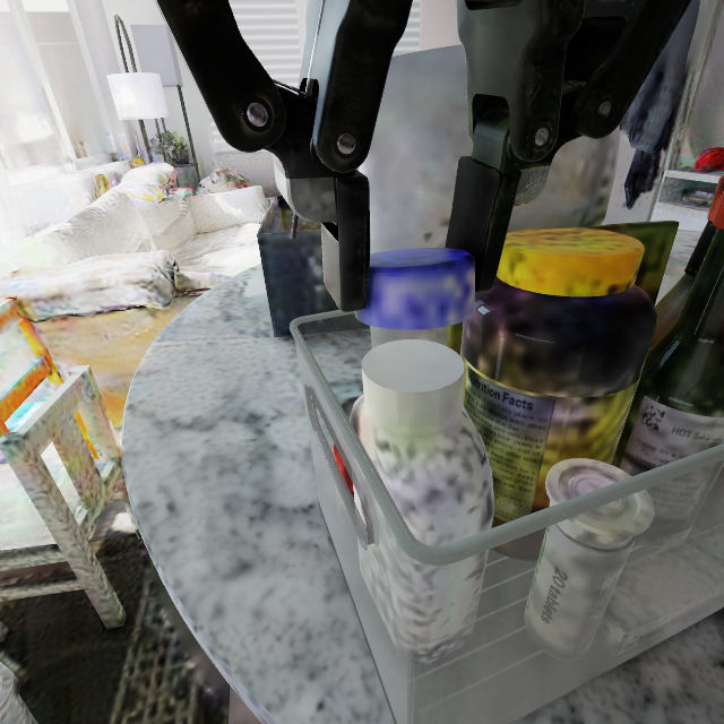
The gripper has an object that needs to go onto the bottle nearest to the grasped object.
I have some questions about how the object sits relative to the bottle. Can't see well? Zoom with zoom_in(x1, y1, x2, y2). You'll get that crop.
zoom_in(320, 200, 560, 440)
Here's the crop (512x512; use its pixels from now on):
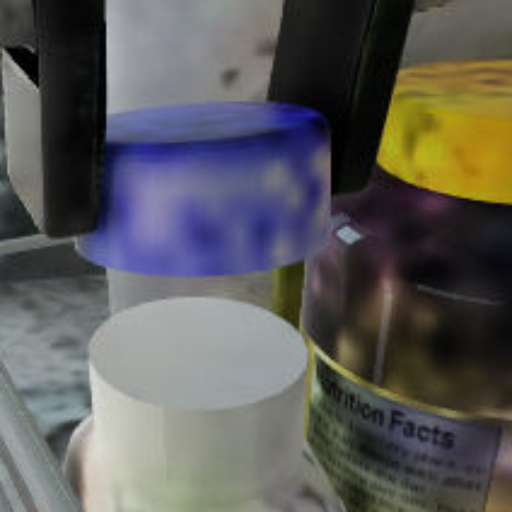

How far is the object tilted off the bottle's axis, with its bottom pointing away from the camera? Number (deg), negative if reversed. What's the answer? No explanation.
-7

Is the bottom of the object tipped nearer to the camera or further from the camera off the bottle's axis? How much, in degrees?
7° nearer

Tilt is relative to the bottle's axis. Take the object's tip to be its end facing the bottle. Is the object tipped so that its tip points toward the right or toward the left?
Its tip points toward the right.

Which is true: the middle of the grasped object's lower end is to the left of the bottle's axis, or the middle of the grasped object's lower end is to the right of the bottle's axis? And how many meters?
0.0000 m

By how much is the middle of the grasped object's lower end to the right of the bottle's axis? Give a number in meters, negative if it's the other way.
0.0000

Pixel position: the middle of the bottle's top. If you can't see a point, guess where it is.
[197, 346]

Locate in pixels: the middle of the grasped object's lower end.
[199, 238]

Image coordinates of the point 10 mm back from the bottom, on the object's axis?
[197, 173]

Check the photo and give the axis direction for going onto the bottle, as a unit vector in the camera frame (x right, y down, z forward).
[0.04, 0.87, 0.49]

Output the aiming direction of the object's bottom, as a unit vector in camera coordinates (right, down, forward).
[0.08, 0.92, 0.37]

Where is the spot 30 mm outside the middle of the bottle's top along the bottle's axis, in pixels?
[201, 166]

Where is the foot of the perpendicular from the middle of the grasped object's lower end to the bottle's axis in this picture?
[199, 239]

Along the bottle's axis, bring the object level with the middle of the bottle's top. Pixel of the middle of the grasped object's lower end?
[197, 346]

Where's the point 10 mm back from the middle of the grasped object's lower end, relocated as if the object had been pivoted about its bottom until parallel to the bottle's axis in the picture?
[201, 175]
